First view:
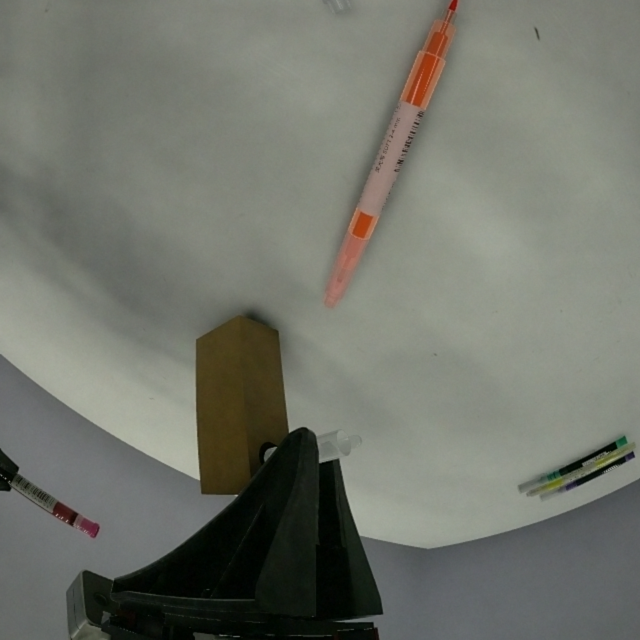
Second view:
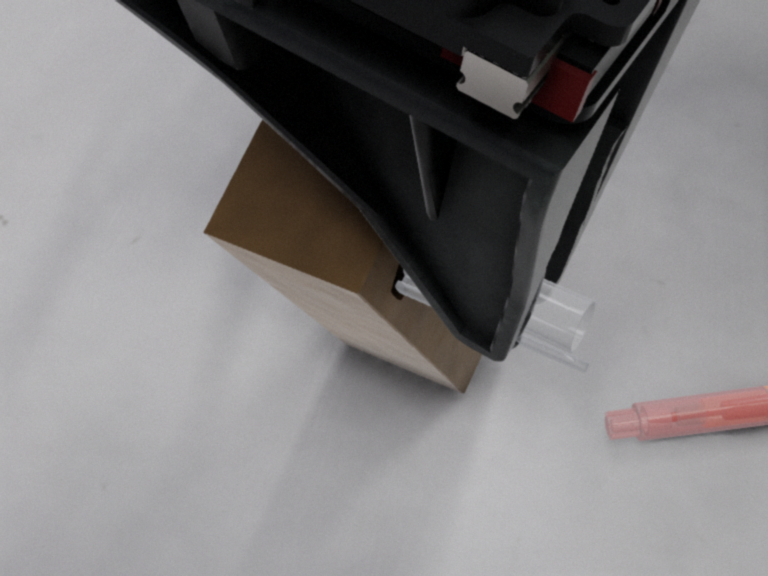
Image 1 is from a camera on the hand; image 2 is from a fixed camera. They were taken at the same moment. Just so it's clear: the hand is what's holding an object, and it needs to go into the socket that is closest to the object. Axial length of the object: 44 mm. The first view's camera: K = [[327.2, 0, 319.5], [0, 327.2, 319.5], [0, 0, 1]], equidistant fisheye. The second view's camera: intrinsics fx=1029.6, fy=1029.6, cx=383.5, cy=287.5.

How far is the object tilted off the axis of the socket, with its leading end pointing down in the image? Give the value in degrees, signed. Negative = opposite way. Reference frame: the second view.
-4
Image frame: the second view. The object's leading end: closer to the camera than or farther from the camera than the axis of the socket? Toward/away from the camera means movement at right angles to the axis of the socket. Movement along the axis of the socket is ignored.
Closer
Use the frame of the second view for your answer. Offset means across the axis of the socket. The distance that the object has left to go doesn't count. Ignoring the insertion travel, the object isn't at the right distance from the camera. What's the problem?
It's too close to the camera.
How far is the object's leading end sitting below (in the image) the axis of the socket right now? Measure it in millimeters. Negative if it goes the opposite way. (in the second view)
-0.1
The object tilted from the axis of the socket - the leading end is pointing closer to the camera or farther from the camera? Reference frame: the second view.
Closer
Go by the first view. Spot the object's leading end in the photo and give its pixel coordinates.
(274, 460)
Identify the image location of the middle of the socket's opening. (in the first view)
(272, 456)
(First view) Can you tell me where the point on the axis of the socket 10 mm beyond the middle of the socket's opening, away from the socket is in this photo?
(288, 454)
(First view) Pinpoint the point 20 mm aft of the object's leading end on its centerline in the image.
(308, 452)
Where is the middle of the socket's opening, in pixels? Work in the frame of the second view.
(413, 259)
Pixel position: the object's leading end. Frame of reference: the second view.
(413, 259)
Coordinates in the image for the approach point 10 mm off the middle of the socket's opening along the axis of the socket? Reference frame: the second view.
(453, 274)
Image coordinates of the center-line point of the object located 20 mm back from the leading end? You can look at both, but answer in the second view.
(494, 296)
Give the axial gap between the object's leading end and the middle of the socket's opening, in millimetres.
0.8
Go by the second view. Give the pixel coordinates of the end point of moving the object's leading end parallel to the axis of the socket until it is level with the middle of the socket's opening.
(409, 258)
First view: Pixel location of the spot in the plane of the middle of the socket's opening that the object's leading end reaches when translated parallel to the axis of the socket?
(273, 460)
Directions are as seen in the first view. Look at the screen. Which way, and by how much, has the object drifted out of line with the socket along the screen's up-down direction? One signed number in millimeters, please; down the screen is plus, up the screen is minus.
+1.9 mm
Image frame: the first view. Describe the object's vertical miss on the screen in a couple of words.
Too far down
